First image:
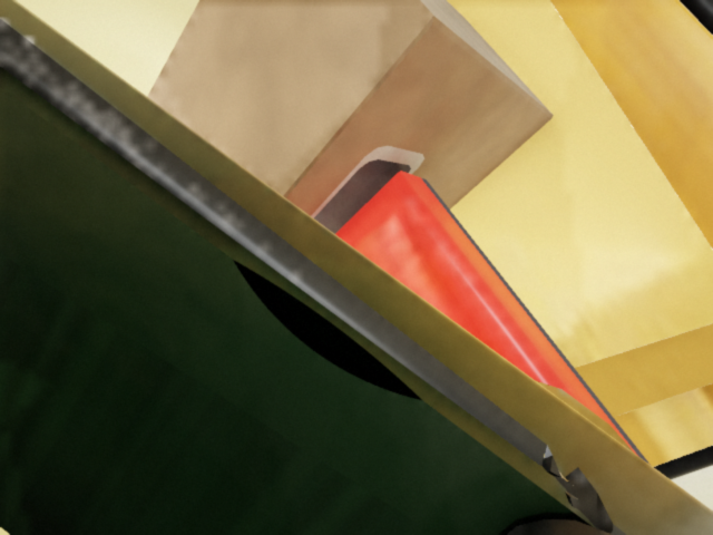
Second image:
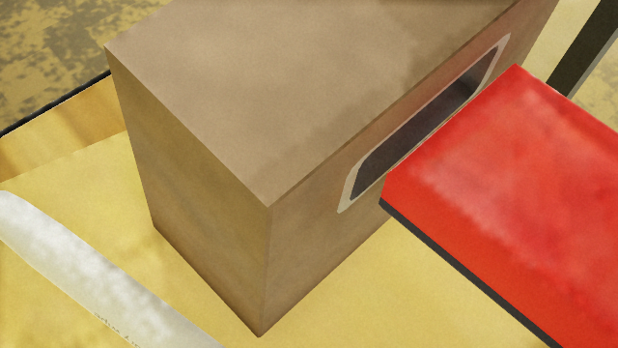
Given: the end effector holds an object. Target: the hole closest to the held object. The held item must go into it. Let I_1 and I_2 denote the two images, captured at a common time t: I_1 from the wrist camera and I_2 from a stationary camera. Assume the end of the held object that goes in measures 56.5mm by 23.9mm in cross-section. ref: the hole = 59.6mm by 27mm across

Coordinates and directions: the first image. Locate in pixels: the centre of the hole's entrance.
(330, 229)
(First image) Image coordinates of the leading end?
(347, 237)
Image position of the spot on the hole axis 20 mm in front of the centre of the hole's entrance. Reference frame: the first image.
(364, 280)
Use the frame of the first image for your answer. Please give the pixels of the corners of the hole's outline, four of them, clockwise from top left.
(369, 157), (415, 166), (302, 279), (248, 289)
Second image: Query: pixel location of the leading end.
(445, 131)
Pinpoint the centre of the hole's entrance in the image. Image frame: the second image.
(424, 123)
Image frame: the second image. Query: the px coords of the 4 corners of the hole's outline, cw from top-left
(361, 161), (502, 39), (475, 92), (347, 205)
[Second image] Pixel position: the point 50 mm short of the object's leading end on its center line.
(592, 242)
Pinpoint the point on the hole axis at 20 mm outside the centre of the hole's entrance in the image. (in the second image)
(477, 168)
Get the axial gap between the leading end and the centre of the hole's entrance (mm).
5.7 mm
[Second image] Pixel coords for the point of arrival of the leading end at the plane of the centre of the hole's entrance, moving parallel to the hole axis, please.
(430, 118)
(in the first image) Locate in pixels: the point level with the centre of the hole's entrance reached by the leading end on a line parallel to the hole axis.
(338, 223)
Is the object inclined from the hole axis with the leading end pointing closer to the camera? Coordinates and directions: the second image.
no
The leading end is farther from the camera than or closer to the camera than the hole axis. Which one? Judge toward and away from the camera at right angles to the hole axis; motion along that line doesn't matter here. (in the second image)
farther
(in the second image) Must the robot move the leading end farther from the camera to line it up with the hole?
no
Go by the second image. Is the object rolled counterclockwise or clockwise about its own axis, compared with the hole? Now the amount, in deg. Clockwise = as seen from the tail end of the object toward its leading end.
clockwise, 3 degrees
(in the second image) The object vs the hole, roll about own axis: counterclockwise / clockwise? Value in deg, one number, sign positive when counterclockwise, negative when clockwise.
-3
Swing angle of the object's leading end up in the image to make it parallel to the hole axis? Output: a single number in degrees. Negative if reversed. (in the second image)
+4
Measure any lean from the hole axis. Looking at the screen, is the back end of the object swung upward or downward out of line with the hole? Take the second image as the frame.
upward
